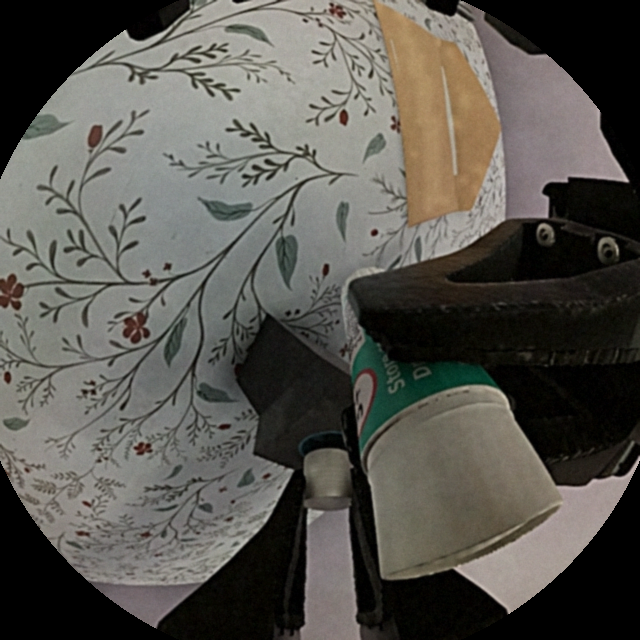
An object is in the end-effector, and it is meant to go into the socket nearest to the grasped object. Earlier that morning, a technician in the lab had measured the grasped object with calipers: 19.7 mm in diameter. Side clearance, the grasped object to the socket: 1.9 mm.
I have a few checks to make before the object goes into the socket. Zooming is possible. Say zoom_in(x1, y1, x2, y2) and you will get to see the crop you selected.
zoom_in(270, 420, 380, 530)
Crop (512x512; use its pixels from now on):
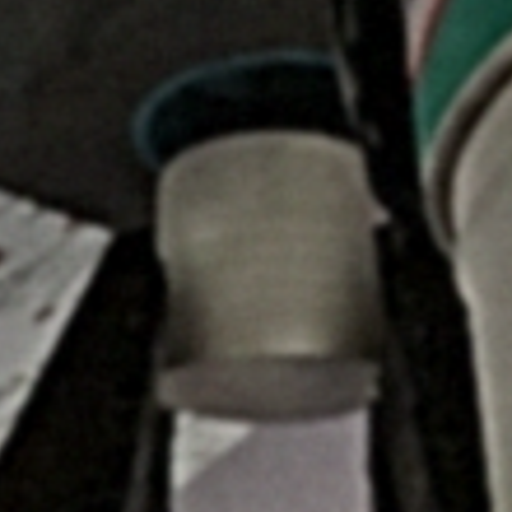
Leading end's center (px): (272, 185)
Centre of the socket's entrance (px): (270, 132)
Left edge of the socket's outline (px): (145, 140)
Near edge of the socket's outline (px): (263, 61)
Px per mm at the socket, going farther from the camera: 5.5
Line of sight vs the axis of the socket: 57°
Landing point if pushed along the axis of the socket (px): (266, 122)
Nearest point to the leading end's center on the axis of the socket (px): (276, 194)
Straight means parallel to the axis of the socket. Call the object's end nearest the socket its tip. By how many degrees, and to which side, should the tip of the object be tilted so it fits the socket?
4° to the left
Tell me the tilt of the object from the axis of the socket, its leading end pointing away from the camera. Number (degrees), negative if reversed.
-1
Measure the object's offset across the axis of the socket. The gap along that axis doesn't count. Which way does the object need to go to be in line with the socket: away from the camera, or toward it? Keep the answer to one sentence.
It needs to go away from the camera.
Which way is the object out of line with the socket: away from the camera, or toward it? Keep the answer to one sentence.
It is out of line toward the camera.
